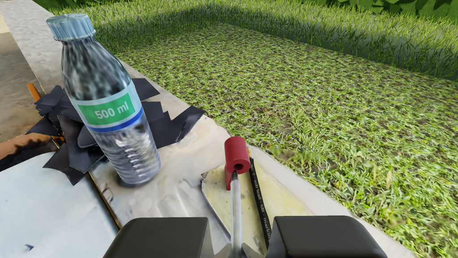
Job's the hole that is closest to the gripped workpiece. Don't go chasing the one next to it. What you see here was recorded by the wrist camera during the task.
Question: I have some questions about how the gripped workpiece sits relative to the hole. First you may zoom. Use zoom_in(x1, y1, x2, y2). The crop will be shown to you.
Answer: zoom_in(180, 110, 280, 210)
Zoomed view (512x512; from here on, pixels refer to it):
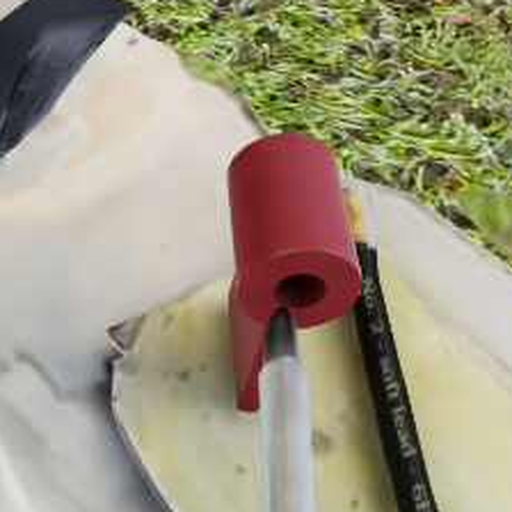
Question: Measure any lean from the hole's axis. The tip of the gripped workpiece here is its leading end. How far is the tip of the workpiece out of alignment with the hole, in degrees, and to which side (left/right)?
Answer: 4 degrees, right
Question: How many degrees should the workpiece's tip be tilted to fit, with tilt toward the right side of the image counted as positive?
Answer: -4°
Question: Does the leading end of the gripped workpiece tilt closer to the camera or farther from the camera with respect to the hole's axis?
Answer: Farther
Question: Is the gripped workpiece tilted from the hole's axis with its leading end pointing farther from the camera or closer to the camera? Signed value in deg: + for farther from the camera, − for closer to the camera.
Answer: 18
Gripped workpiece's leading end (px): (282,311)
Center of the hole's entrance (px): (300,291)
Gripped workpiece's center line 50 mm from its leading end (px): (283,477)
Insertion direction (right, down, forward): [-0.08, -0.65, 0.75]
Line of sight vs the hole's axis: 52 degrees
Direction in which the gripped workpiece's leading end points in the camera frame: [0.02, -0.41, 0.91]
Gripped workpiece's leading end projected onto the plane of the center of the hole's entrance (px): (279,293)
